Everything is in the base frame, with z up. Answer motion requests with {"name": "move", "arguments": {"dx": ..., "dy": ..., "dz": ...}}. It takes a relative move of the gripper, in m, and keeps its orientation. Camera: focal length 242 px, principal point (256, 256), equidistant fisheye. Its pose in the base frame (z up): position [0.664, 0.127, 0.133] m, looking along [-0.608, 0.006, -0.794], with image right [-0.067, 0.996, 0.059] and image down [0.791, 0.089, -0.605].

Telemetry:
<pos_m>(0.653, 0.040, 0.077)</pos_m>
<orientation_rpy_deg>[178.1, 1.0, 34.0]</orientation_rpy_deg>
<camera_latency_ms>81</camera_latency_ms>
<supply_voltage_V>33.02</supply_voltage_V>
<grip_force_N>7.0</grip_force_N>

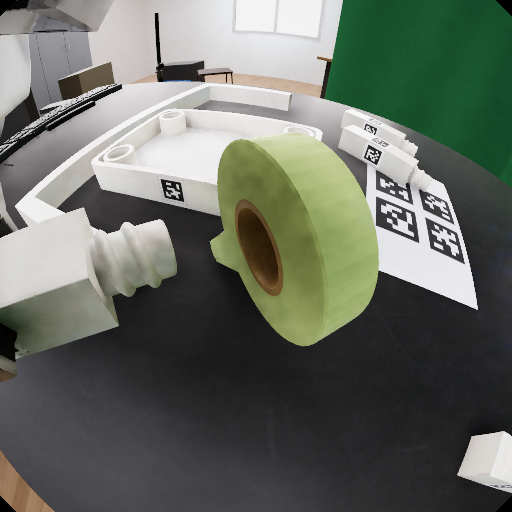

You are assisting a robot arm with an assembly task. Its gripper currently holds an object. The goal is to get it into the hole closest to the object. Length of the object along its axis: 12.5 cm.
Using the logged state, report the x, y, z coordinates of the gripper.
(0.653, 0.040, 0.077)
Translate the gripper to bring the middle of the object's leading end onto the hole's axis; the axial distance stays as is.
{"name": "move", "arguments": {"dx": 0.012, "dy": 0.007, "dz": 0.000}}
